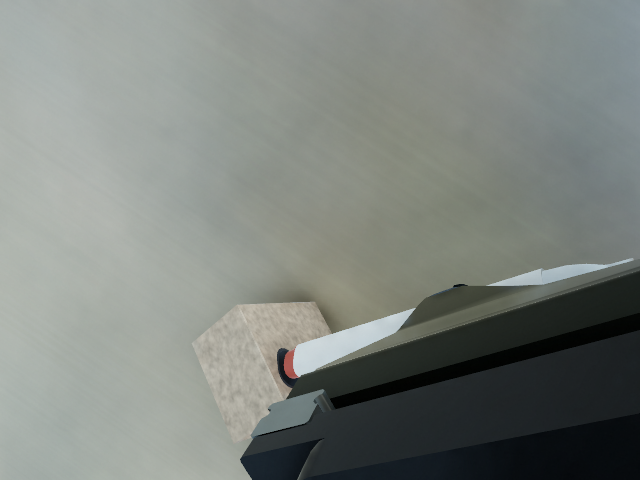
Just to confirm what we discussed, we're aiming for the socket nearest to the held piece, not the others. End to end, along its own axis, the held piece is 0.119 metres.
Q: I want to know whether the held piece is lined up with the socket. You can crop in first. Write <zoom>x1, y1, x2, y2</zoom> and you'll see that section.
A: <zoom>250, 260, 430, 440</zoom>
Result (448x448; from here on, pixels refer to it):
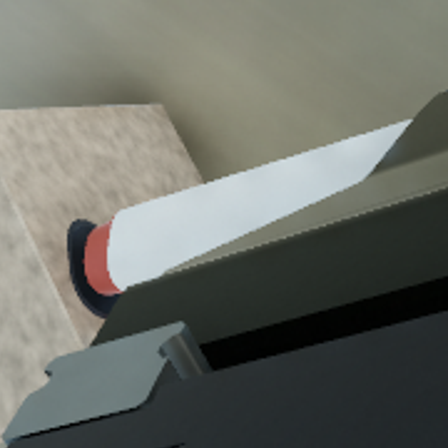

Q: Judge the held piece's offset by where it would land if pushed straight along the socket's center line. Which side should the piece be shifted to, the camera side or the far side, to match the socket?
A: The far side, 6.2 mm.

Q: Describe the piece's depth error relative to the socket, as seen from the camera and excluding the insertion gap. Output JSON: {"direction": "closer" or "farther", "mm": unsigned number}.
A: {"direction": "closer", "mm": 6.2}

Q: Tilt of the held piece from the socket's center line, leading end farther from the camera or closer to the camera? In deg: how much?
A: Farther, 8.6 degrees

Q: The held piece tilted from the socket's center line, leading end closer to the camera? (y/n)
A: No

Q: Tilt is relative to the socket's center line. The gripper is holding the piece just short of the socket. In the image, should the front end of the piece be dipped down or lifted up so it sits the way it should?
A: down

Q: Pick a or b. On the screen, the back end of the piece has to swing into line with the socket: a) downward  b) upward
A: b
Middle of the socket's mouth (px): (104, 272)
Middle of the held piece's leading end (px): (103, 263)
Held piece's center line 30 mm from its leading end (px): (266, 216)
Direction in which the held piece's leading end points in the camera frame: [-0.76, 0.34, 0.55]
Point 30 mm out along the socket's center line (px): (246, 169)
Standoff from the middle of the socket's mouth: 5.1 mm
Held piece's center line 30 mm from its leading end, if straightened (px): (251, 155)
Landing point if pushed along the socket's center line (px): (80, 280)
